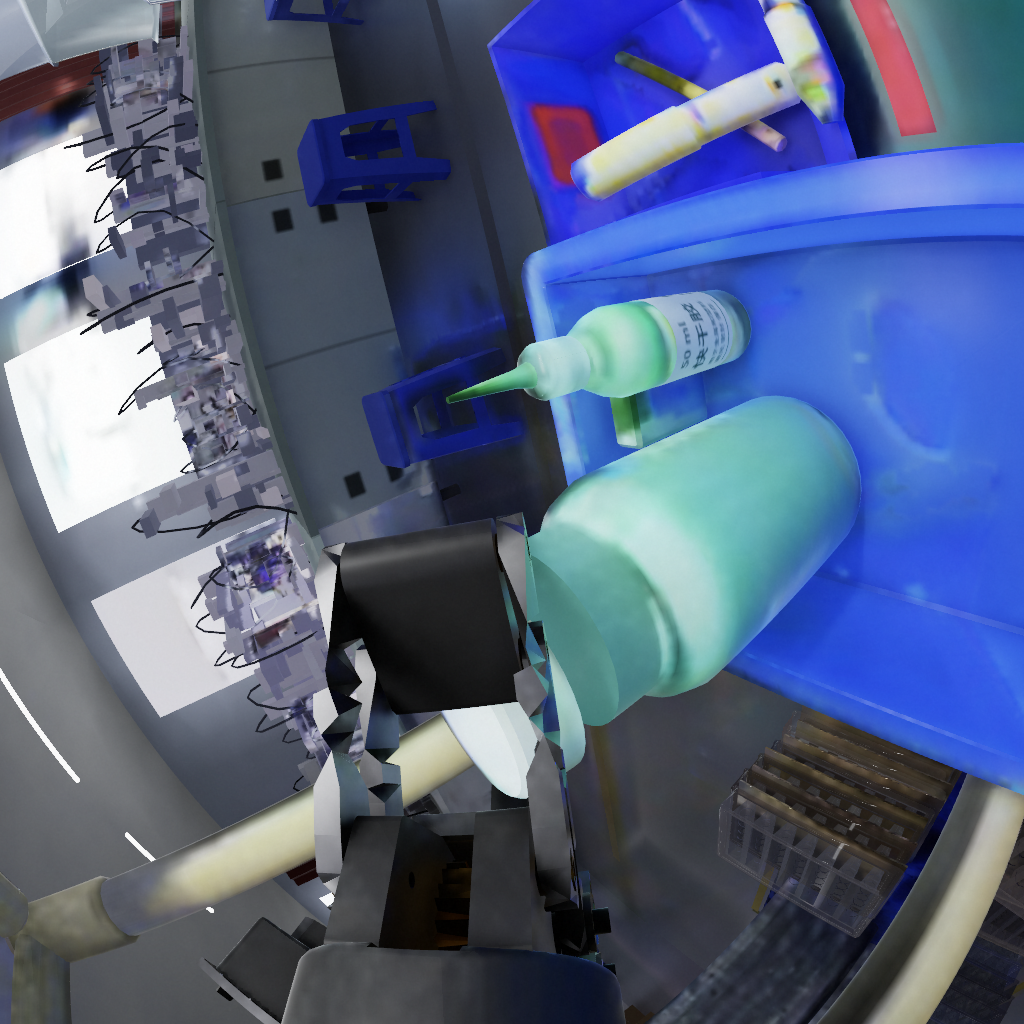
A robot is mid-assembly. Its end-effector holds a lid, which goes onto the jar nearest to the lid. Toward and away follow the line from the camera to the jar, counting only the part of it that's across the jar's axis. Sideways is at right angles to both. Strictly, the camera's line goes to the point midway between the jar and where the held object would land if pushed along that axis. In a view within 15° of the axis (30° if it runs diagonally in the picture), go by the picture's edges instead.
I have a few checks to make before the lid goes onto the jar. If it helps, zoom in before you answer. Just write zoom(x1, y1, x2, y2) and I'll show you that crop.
zoom(410, 480, 750, 820)
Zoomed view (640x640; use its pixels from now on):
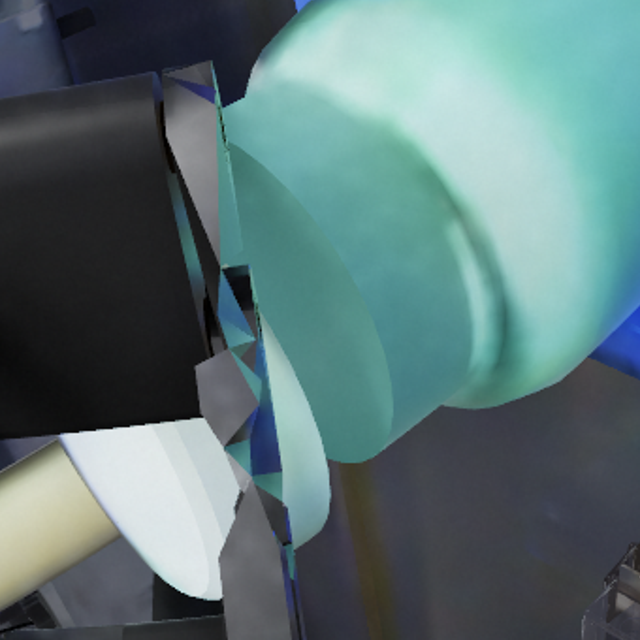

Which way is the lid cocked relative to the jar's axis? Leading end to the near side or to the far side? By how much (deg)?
Far side, 1.2 degrees

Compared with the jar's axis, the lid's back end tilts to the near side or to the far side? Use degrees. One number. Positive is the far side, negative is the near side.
-1.2

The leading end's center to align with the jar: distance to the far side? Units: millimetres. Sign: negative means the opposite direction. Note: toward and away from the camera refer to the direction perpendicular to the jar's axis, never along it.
-9.7

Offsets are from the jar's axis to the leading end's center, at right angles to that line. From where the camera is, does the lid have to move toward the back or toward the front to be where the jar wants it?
front

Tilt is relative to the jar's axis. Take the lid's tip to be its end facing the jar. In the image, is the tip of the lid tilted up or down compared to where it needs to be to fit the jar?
down

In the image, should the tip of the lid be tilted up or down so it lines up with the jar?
up
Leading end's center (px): (195, 369)
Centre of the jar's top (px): (257, 304)
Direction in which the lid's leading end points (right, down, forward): [0.82, -0.34, 0.46]
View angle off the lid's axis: 70.5 degrees
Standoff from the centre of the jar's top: 11.2 mm
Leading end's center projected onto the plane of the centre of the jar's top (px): (249, 335)
